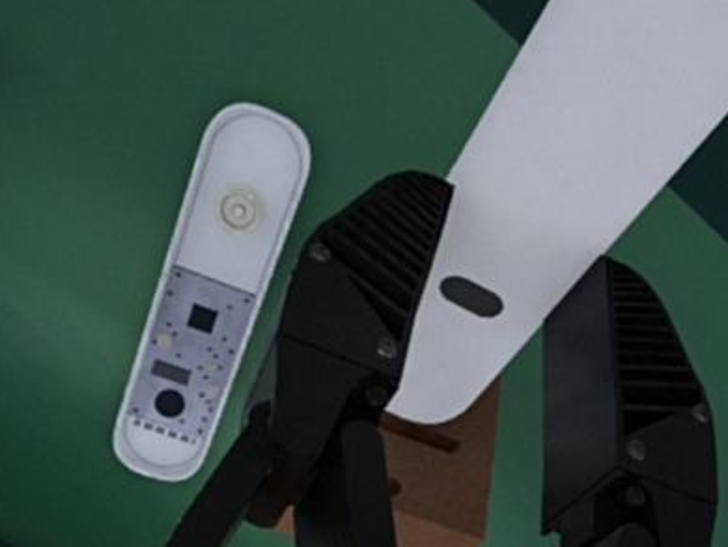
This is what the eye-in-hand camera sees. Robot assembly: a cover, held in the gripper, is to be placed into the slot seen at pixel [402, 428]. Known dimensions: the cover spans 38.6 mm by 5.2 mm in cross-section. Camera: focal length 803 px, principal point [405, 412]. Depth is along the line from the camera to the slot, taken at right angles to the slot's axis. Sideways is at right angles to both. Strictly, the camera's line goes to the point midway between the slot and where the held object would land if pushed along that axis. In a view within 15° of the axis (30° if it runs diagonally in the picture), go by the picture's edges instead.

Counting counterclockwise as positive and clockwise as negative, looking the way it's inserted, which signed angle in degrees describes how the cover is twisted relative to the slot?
-6.4°
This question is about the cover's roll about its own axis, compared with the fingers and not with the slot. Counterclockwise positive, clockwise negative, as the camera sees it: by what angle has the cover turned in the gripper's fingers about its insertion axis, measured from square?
-5.6°
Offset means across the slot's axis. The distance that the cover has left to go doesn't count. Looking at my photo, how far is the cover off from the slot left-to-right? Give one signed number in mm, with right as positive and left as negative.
-7.4 mm
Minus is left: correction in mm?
7.4 mm
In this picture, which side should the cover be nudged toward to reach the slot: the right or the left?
It should be nudged toward the right.
